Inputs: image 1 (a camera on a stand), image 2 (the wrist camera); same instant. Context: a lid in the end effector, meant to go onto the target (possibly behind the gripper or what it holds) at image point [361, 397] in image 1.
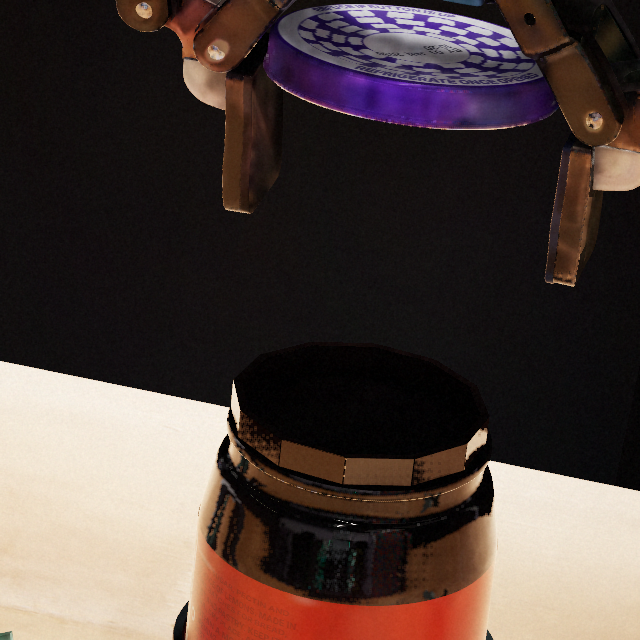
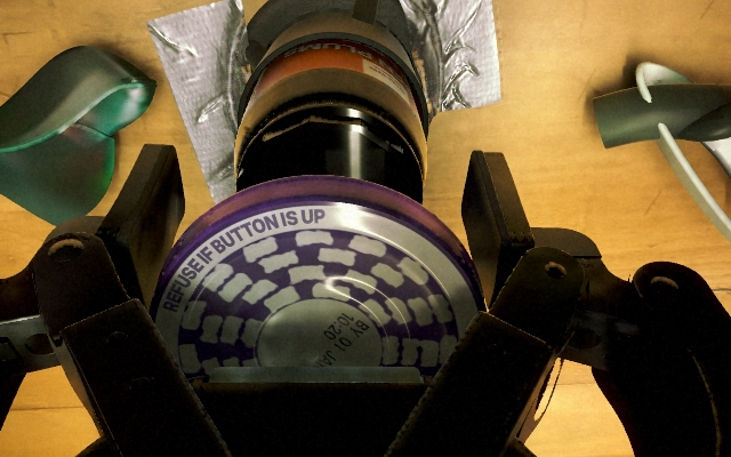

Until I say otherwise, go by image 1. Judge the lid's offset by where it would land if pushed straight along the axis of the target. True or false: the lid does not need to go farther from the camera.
True
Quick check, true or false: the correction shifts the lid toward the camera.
True
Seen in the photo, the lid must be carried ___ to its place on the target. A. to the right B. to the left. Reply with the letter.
B
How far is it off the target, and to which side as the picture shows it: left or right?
3.2 mm to the right
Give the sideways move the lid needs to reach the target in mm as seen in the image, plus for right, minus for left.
-3.2 mm
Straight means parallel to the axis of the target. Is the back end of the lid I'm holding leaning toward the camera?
No.
